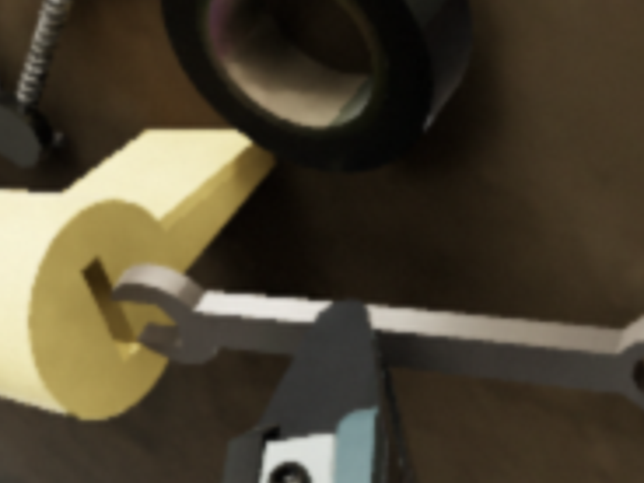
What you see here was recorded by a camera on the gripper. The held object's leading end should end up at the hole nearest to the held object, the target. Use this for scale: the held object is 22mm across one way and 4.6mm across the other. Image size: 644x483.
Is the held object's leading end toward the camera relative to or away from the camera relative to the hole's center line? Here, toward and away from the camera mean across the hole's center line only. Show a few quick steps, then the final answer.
Leading end at (128, 311), hole at (111, 309)
Gap along the axis ≈ 6.6 mm
Pushed straight in, it lands at (104, 307)
Its miss has a component of 7.4 px toward the camera
Scale that way ≈ 3.57 px/mm
Offset = 7.4 / 3.57 = 2.1 mm
So: toward

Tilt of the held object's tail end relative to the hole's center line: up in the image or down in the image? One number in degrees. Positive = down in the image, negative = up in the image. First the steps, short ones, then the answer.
Leading end at (128, 311)
50 mm back along its center line: (363, 334)
If it were straight, that would be at (358, 351)
The difference has a component of 17.4 px up in the image
At about 6.27 px/mm, that's 17.4 / 6.27 = 2.8 mm
Its tail end leans asin(2.8 / 50) = 3° that way, so its leading end points down in the image
So: -3

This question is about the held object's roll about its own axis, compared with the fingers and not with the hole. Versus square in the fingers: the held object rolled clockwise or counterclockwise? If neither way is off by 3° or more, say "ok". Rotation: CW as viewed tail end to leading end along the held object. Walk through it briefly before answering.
Across its leading end, its midline runs from (122, 320) to (134, 303)
Square in the fingers, that would run from (122, 320) to (134, 303)
So it's rolled about 0°
So: ok

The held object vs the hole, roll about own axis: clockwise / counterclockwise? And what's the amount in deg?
8° counterclockwise

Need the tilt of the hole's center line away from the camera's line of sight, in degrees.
46

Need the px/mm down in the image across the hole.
5.1

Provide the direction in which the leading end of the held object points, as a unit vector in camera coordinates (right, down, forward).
[-0.82, -0.11, 0.56]

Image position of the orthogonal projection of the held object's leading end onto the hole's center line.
(136, 314)
